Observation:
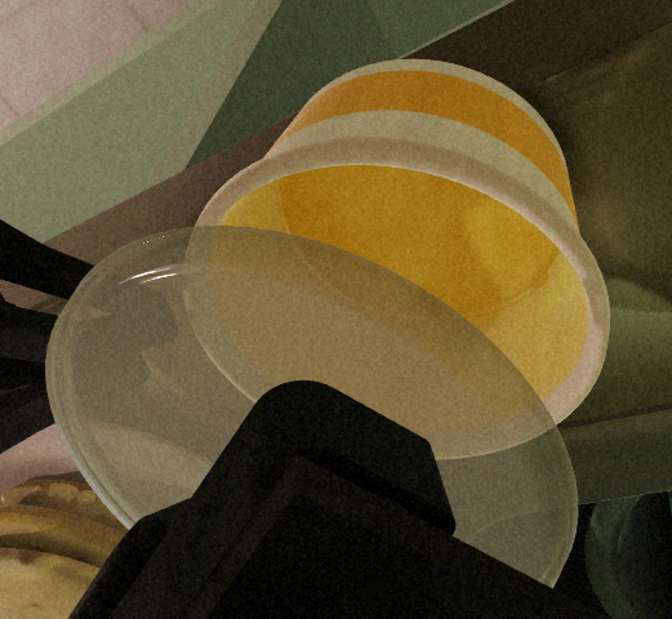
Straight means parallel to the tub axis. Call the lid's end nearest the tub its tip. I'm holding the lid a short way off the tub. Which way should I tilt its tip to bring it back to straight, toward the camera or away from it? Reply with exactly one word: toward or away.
toward
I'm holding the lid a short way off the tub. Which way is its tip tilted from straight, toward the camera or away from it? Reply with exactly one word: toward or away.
away
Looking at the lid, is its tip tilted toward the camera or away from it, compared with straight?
away
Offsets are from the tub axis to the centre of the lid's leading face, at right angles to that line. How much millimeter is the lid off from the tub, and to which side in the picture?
11.3 mm to the left
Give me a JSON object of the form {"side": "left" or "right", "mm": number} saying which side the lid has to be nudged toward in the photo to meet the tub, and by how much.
{"side": "right", "mm": 11.3}
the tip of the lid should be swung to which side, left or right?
left
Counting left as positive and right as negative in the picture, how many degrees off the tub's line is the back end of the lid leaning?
9.9°
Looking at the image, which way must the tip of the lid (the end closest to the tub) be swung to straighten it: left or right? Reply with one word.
left
